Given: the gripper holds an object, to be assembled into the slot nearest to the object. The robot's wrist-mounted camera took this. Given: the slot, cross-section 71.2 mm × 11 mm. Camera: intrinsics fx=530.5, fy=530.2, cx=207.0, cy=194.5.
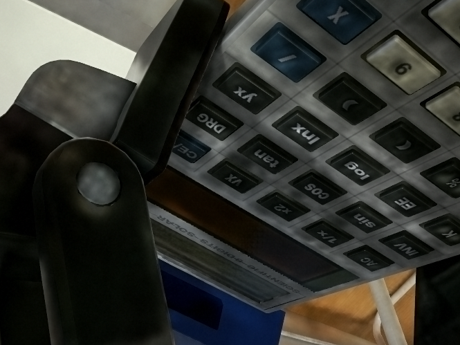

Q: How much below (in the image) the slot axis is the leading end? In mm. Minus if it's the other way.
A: -1
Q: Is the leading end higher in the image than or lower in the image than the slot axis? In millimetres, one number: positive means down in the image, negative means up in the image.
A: -1
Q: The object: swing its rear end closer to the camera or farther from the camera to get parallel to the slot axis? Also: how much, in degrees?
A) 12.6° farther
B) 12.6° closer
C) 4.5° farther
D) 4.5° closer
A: D
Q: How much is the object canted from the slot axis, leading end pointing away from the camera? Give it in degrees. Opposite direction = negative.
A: -4.5
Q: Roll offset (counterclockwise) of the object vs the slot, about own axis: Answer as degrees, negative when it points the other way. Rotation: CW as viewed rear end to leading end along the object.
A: 0.6
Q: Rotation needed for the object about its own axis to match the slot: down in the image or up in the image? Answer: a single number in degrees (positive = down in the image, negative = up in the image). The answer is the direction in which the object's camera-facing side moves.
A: -0.6
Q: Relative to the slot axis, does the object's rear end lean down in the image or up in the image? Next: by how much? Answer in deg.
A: Up, 1.5°
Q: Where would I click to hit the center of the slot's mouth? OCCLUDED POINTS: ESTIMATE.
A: [135, 274]
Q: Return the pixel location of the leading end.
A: [176, 251]
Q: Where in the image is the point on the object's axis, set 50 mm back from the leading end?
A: [291, 187]
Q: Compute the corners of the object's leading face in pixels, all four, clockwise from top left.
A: [72, 180], [271, 287], [266, 314], [59, 208]
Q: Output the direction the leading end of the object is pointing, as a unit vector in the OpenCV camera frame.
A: [-0.54, 0.36, 0.76]
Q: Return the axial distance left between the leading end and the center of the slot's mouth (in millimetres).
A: 31 mm
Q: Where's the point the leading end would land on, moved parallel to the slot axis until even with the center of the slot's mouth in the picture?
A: [134, 272]
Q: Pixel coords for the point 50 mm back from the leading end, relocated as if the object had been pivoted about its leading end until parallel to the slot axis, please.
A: [282, 198]
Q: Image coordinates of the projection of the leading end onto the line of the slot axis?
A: [177, 253]
